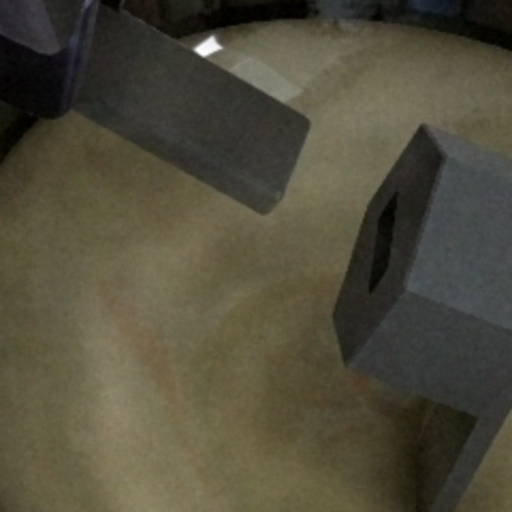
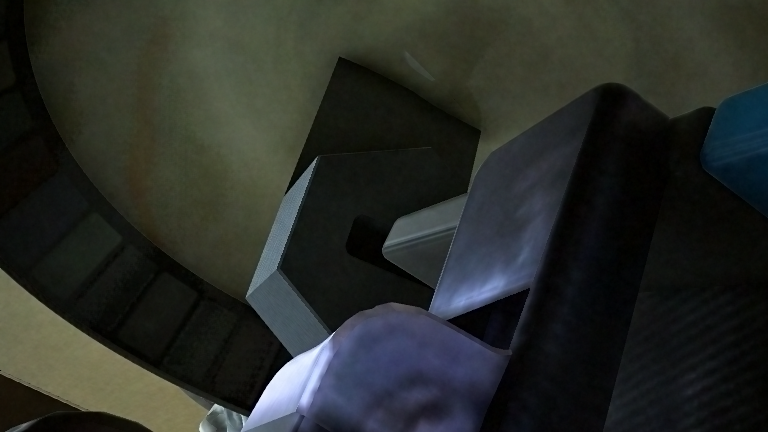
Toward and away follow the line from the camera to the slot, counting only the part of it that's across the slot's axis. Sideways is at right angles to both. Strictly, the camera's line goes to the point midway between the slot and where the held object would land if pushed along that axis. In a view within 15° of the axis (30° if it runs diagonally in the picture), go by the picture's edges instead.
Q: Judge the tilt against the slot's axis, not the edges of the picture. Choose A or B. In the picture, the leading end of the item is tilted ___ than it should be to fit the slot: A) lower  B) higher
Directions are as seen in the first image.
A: A
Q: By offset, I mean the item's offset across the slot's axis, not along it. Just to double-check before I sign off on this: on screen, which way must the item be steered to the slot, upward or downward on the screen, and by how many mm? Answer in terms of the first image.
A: Downward, 5.5 mm
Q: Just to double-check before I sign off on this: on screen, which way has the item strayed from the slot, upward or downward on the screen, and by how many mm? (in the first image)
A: Upward, 5.5 mm
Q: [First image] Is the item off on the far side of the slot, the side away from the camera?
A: No
